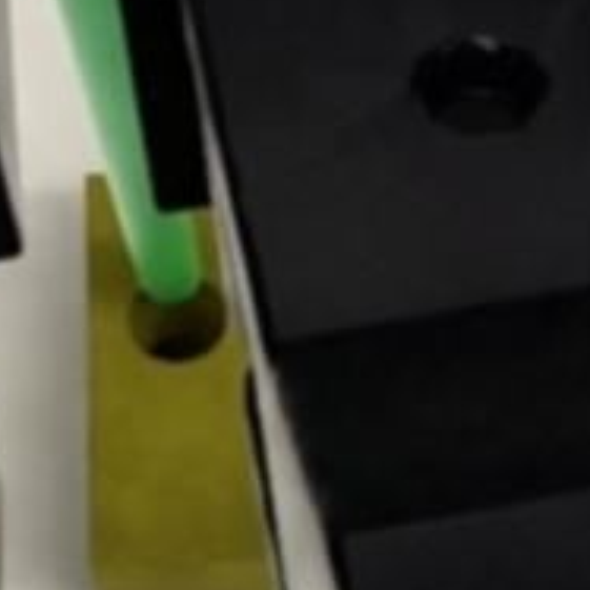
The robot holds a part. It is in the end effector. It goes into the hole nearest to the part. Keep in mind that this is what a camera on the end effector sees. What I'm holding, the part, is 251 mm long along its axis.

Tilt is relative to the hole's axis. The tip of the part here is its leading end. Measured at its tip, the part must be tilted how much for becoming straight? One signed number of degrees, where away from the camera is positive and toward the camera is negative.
-15°
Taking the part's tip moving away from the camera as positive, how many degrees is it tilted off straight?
15°
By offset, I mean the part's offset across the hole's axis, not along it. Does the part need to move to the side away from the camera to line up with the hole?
No
